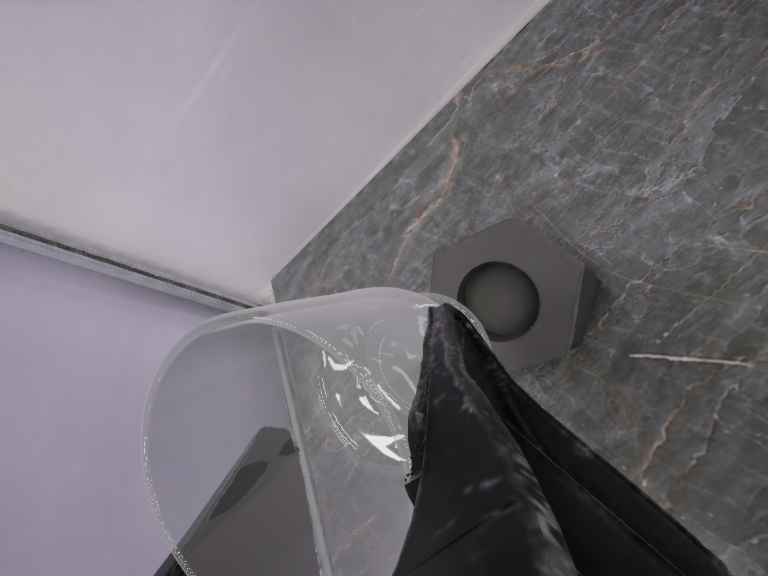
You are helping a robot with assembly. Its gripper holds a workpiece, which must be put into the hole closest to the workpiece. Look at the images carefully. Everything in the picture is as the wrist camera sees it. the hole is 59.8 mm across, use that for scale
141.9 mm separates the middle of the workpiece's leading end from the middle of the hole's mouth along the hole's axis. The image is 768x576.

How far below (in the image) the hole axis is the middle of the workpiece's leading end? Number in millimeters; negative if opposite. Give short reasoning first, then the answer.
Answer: Leading end at (428, 356), hole at (496, 302)
Gap along the axis ≈ 141.9 mm
Pushed straight in, it lands at (503, 297)
Its miss has a component of 6.0 px toward the top of the picture
Scale that way ≈ 1.35 px/mm
Offset = 6.0 / 1.35 = 4.4 mm
Answer: -4.4

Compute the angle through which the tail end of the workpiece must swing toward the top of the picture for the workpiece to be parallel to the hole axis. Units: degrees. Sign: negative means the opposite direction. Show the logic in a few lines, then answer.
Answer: Leading end at (428, 356)
50 mm back along its center line: (383, 389)
If it were straight, that would be at (371, 401)
The difference has a component of 14.0 px toward the top of the picture
At about 2.79 px/mm, that's 14.0 / 2.79 = 5.0 mm
Its tail end leans asin(5.0 / 50) = 6° that way, so its leading end points toward the bottom of the picture
Answer: -6

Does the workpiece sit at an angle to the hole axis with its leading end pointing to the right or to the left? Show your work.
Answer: Leading end at (428, 356)
50 mm back along its center line: (383, 389)
If it were straight, that would be at (371, 401)
The difference has a component of 11.7 px to the right
At about 2.67 px/mm, that's 11.7 / 2.67 = 4.4 mm
Its tail end leans asin(4.4 / 50) = 5° that way, so its leading end points to the left
Answer: left

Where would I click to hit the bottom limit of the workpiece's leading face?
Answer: (425, 418)

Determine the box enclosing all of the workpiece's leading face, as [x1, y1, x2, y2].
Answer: [370, 292, 493, 419]

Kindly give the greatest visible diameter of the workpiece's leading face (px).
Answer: 131 px

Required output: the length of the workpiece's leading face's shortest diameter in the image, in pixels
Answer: 119 px

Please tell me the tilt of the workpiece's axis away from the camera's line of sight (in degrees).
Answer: 22°

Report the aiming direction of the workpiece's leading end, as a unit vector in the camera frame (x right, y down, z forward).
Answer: [0.39, -0.07, 0.92]

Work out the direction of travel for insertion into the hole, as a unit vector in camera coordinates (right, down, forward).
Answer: [0.47, -0.17, 0.87]
